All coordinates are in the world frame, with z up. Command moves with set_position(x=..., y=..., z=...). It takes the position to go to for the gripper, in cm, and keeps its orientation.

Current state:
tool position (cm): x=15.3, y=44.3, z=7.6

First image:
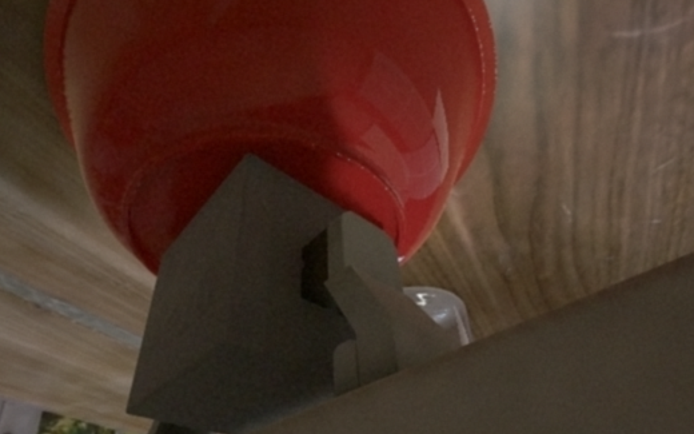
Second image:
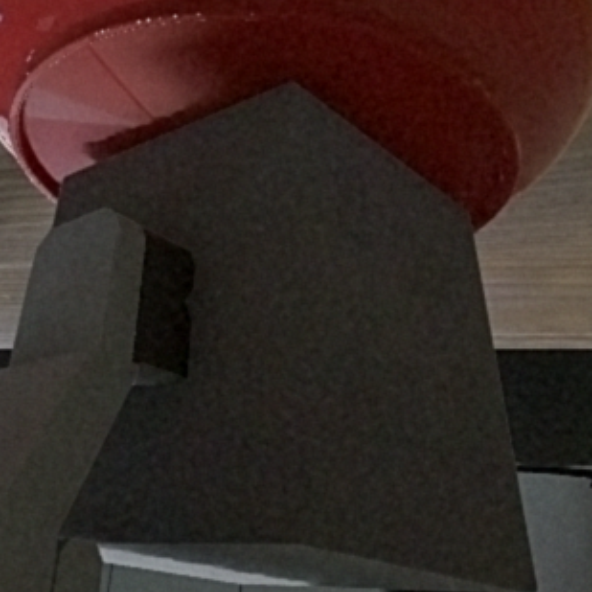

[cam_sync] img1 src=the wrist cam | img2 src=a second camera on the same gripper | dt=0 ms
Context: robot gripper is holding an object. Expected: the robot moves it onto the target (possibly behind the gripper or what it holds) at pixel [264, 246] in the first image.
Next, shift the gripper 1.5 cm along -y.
set_position(x=15.3, y=42.8, z=7.6)

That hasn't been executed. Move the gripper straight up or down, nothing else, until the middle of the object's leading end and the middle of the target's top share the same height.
set_position(x=15.3, y=44.3, z=7.3)
